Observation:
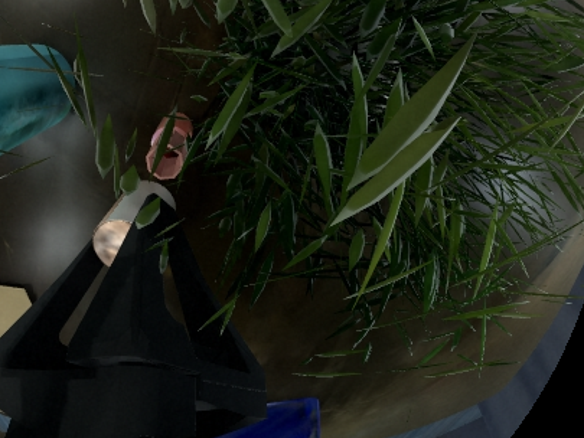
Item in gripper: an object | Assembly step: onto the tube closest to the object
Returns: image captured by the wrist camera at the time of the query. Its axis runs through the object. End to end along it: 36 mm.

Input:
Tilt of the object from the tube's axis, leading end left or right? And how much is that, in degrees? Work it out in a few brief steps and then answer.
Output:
Leading end at (148, 205)
10 mm back along its center line: (142, 215)
If it were straight, that would be at (145, 215)
The difference has a component of 2.2 px left
At about 2.27 px/mm, that's 2.2 / 2.27 = 1.0 mm
Its tail end leans asin(1.0 / 10) = 6° that way, so its leading end points right
=> 6° right

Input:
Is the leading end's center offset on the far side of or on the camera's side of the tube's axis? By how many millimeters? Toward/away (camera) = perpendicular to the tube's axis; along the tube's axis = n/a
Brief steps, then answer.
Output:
Leading end at (148, 205), tube at (164, 162)
Gap along the axis ≈ 29.9 mm
Pushed straight on, it lands at (157, 180)
Its miss has a component of 19.7 px away from the camera
Scale that way ≈ 1.7 px/mm
Offset = 19.7 / 1.7 = 11.6 mm
=> 11.6 mm to the far side

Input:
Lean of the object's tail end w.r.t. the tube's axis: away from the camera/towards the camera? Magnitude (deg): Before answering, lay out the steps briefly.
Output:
If it were straight, the object would be seen about 29° from end-on
It's seen about 33° from end-on
Its tail end leans 33 - 29 = 4° away from the camera, so its leading end points towards the camera
=> 4° away
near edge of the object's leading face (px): (156, 182)
